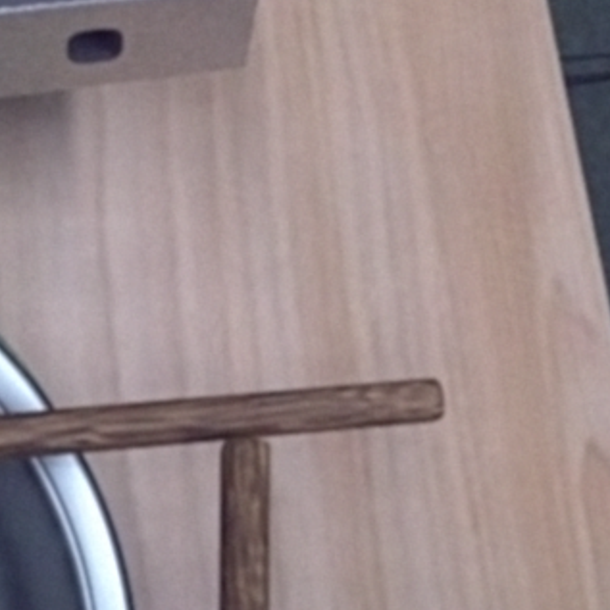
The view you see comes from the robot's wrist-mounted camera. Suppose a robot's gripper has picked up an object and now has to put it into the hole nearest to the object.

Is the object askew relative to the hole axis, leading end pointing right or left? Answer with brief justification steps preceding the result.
Leading end at (245, 444)
20 mm back along its center line: (244, 578)
If it were straight, that would be at (277, 574)
The difference has a component of 33.0 px left
At about 7.05 px/mm, that's 33.0 / 7.05 = 4.7 mm
Its tail end leans asin(4.7 / 20) = 14° that way, so its leading end points right
Final answer: Right
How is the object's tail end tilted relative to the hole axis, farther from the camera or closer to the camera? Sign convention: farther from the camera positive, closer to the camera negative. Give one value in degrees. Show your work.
If it were straight, the object would be seen about 72° from end-on
It's seen about 72° from end-on
Its tail end leans 72 - 72 = 0°
Final answer: 0
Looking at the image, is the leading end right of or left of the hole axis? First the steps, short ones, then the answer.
Leading end at (245, 444), hole at (95, 46)
Gap along the axis ≈ 68.9 mm
Pushed straight in, it lands at (153, 69)
Its miss has a component of 51.5 px right
Scale that way ≈ 6.03 px/mm
Offset = 51.5 / 6.03 = 8.5 mm
Final answer: Right
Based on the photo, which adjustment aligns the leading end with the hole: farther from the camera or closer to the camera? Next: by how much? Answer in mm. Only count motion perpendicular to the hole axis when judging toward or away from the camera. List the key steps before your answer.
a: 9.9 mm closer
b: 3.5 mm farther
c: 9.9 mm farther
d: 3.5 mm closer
Leading end at (245, 444), hole at (95, 46)
Gap along the axis ≈ 68.9 mm
Pushed straight in, it lands at (153, 69)
Its miss has a component of 34.3 px farther from the camera
Scale that way ≈ 3.46 px/mm
Offset = 34.3 / 3.46 = 9.9 mm
Final answer: a
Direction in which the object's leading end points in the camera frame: [-0.03, -0.89, 0.45]
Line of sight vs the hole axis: 54°
